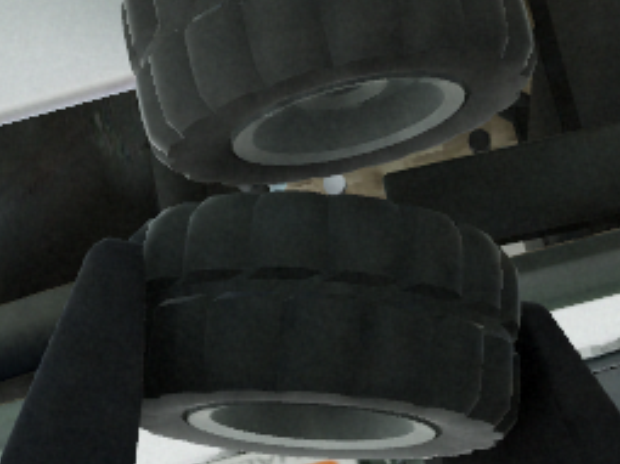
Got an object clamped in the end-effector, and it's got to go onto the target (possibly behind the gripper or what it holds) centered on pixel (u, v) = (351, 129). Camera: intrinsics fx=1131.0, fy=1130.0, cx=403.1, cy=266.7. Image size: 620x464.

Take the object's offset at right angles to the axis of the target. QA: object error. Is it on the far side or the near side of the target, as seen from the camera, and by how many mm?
Far side, 3 mm

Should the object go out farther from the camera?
No

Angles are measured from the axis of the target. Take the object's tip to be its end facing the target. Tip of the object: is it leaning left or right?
Right.

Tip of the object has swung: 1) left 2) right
2

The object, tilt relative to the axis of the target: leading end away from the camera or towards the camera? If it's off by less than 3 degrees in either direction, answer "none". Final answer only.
Away

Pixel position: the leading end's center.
(324, 254)

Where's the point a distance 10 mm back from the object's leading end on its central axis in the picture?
(315, 380)

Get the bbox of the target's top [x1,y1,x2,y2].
[163, 50, 535, 190]

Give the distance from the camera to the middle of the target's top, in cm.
8.7 cm

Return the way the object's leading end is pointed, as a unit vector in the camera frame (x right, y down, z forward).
[0.05, -0.95, 0.31]

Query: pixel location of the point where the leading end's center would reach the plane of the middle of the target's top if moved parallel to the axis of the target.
(300, 151)

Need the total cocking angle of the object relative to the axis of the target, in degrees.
19 degrees

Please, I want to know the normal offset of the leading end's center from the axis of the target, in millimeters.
5 mm
